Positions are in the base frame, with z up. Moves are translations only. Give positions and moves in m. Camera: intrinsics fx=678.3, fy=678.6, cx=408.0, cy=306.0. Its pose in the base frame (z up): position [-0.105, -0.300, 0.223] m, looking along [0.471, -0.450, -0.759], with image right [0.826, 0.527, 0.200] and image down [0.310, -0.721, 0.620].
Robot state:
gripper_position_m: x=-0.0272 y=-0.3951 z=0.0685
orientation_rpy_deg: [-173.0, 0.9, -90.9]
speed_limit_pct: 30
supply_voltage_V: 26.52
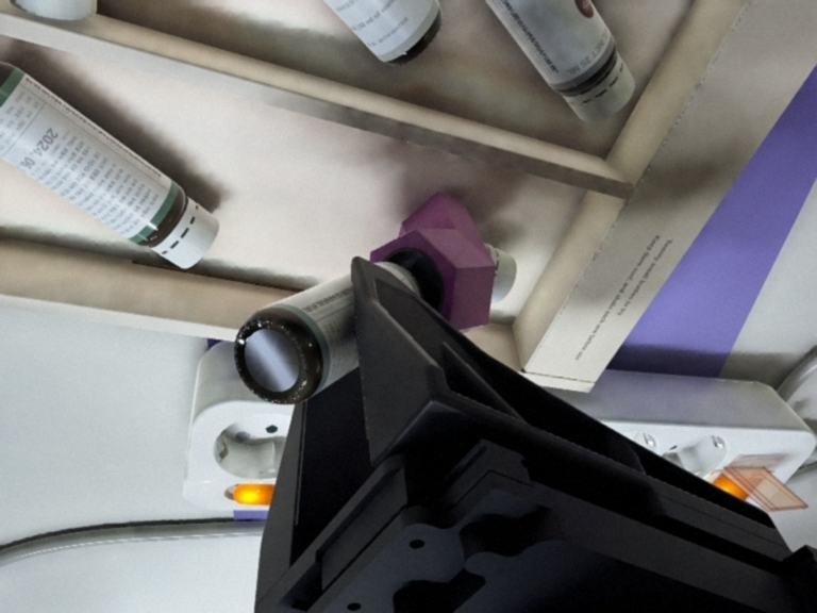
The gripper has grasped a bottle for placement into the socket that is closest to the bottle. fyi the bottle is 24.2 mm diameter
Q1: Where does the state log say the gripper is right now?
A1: x=-0.0272 y=-0.3951 z=0.0685
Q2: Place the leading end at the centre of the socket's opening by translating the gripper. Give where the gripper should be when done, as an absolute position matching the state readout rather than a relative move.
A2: x=-0.0241 y=-0.3944 z=0.0662
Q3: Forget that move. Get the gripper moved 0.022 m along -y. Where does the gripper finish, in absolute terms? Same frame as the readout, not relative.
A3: x=-0.0272 y=-0.4171 z=0.0685
